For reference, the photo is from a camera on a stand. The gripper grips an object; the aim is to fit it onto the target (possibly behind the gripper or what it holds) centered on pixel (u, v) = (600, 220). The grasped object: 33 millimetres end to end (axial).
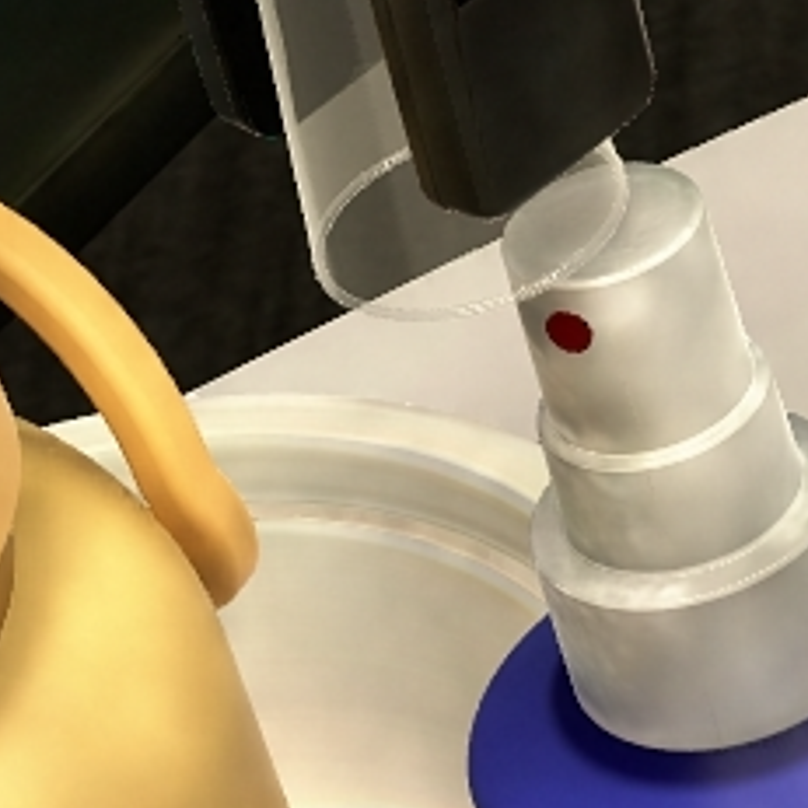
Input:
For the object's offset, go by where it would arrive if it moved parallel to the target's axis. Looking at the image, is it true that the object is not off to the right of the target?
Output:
Yes
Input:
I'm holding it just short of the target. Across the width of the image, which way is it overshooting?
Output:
To the left.
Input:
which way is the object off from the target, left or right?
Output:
left
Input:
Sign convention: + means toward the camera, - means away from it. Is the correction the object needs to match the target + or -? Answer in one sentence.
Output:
The correction is +.
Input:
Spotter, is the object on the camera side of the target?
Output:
No
